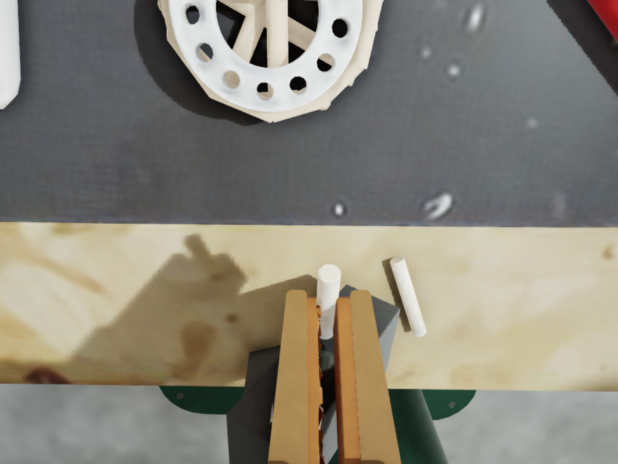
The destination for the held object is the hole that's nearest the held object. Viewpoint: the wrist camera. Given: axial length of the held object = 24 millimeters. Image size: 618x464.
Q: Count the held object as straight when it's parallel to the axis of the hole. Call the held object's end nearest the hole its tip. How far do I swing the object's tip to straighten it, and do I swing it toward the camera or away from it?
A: 15°, toward the camera
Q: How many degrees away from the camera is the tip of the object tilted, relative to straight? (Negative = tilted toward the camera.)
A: 15°
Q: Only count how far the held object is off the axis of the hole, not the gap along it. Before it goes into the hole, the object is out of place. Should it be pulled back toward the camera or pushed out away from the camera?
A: Pulled back
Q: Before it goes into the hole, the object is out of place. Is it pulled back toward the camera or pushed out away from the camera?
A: Pushed out
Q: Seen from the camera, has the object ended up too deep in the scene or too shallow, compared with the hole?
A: Too deep
